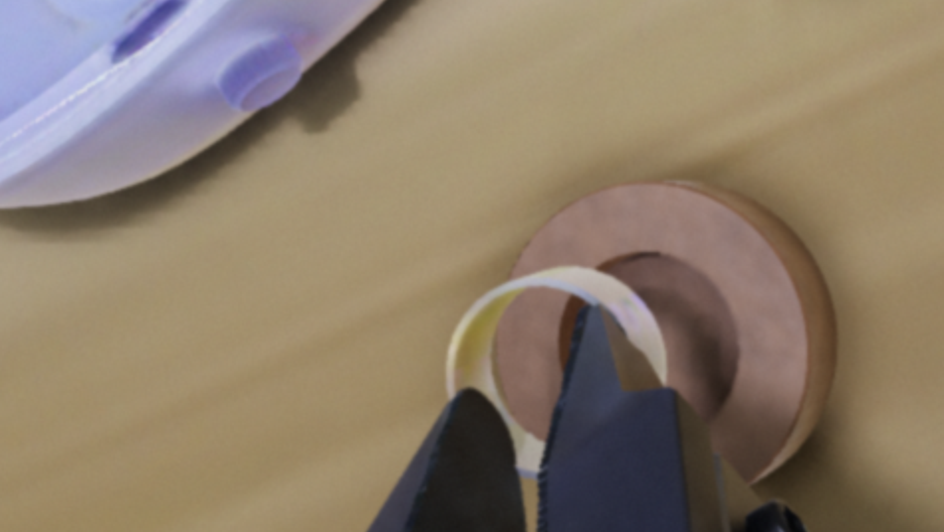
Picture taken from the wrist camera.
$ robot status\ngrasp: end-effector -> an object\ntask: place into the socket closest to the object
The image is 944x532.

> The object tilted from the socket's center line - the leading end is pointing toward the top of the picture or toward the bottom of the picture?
up

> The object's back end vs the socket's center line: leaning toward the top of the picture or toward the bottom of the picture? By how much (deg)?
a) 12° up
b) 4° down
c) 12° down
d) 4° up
b

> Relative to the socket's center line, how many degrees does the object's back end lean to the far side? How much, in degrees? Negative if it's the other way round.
-3

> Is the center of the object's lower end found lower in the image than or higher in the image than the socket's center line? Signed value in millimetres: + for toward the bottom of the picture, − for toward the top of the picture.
0

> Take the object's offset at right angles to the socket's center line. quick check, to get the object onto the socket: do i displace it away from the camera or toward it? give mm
away from the camera, 2 mm

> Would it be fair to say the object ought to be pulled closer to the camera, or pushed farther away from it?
pushed
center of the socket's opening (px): (646,346)
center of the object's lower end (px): (573,362)
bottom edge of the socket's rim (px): (671,440)
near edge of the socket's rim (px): (735,323)
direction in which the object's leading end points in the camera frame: [0.32, 0.00, 0.95]
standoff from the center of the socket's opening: 29 mm
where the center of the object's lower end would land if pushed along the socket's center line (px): (659,340)
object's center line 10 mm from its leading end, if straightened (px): (537,371)
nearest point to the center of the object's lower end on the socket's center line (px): (559,369)
